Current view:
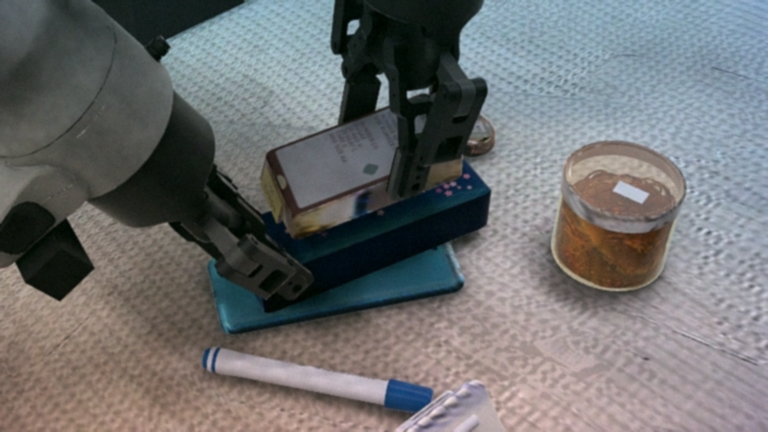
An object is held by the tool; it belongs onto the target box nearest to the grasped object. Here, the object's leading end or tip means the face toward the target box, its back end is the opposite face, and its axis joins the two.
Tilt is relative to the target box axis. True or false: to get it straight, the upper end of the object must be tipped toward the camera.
False

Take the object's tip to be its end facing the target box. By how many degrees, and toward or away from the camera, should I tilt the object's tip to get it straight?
5 degrees, toward the camera.

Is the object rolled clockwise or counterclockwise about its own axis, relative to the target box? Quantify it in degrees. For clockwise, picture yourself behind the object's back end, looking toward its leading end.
clockwise, 3°

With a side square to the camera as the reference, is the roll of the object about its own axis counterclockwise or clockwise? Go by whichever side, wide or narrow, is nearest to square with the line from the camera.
counterclockwise

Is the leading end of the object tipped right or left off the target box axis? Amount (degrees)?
right, 3°

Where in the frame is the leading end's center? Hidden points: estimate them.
(363, 176)

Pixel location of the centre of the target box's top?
(365, 206)

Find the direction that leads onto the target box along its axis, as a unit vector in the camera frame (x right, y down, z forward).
[-0.03, 0.74, 0.67]

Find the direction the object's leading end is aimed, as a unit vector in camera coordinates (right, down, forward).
[0.02, 0.68, 0.74]

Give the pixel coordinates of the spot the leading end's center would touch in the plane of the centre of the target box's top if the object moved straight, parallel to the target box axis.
(363, 208)

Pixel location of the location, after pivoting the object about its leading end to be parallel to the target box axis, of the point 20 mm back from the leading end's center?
(364, 152)
